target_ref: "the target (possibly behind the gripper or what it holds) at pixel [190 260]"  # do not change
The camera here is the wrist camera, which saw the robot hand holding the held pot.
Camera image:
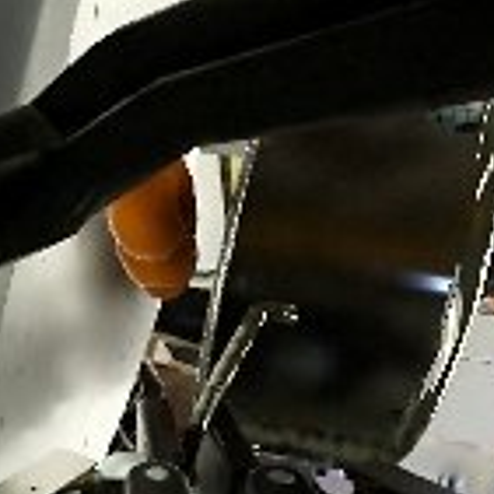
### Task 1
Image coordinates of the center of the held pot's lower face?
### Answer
(243, 260)
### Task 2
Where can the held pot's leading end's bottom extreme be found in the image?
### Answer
(202, 443)
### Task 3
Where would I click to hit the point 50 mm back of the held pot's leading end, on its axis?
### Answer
(400, 290)
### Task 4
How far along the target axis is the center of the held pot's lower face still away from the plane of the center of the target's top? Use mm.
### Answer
17 mm
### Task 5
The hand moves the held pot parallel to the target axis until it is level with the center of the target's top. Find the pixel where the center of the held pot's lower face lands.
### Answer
(193, 254)
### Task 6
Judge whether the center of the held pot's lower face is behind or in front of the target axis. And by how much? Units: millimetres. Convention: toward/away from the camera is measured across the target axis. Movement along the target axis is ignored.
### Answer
Can't tell exactly from this view: probably between 9 mm in front and 17 mm behind. A closer look or another angle would help.
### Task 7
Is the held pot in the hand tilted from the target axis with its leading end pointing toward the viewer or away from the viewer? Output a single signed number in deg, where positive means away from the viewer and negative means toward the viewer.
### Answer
-1
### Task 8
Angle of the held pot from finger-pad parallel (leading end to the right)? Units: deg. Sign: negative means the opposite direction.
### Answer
-68
